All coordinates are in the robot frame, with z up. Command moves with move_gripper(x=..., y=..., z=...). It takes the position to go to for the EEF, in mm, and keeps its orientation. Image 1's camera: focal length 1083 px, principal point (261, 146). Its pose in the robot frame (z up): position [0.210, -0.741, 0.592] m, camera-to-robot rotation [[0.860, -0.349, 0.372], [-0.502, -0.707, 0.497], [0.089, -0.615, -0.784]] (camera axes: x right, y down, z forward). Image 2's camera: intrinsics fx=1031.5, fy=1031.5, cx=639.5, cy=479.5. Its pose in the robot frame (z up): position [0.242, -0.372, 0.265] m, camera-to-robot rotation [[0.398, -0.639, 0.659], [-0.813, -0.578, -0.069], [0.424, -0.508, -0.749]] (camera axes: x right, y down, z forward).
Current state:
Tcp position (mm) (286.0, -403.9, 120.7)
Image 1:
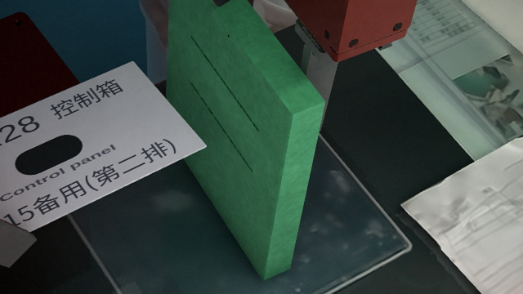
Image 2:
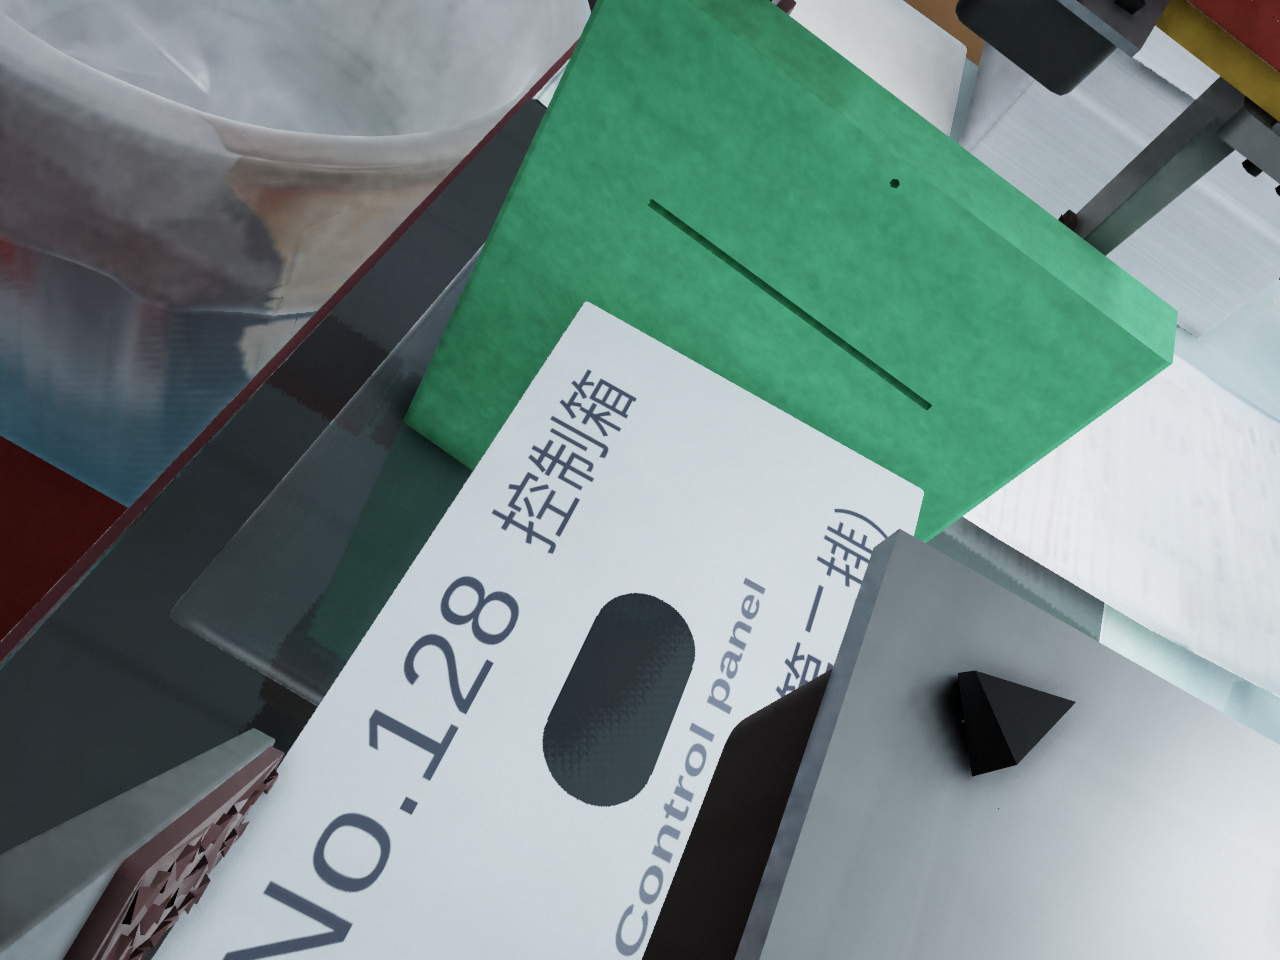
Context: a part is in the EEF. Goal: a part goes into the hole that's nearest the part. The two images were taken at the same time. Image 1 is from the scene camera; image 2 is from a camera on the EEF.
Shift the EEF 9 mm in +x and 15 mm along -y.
move_gripper(x=295.0, y=-418.9, z=120.7)
